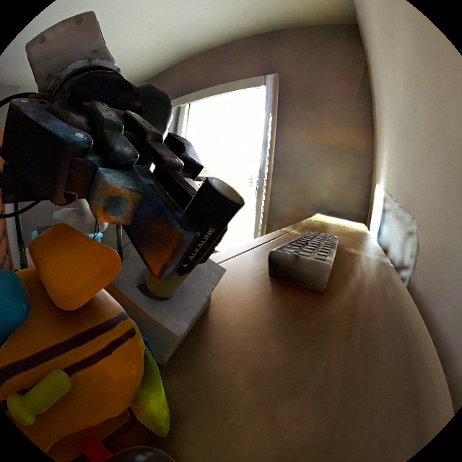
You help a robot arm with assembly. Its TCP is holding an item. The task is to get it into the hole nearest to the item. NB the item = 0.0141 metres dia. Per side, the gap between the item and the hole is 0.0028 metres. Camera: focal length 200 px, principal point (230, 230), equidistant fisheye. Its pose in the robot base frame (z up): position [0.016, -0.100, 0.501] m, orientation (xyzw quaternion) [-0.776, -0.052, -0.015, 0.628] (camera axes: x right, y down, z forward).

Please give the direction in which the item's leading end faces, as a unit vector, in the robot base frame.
[-0.52, 0.23, -0.82]
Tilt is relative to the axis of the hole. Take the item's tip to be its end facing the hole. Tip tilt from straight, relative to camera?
6.5° away from the camera.
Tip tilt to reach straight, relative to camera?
6.5° toward the camera.
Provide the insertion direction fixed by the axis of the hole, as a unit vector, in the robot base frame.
[-0.41, 0.14, -0.90]
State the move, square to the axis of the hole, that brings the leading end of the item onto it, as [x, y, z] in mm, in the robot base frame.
[-2.0, 2.5, 1.3]
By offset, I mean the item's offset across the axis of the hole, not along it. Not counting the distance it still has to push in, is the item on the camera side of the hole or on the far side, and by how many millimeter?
On the camera side, 2.9 mm.
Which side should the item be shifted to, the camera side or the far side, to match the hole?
The far side, 2.9 mm.
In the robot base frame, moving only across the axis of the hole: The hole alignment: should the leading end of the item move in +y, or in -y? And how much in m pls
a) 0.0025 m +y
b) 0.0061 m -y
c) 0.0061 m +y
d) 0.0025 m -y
a
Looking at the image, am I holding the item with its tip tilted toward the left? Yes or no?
Yes
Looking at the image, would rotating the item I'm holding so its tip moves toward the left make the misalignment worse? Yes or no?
Yes
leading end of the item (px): (159, 285)
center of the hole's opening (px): (156, 283)
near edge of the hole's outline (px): (150, 298)
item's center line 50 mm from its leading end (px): (226, 190)
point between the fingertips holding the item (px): (196, 254)
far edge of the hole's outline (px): (161, 271)
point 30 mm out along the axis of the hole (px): (179, 228)
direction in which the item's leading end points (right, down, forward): [-0.58, 0.70, 0.42]
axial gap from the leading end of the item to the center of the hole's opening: 0.0028 m
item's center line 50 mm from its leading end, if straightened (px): (210, 176)
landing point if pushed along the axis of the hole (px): (158, 289)
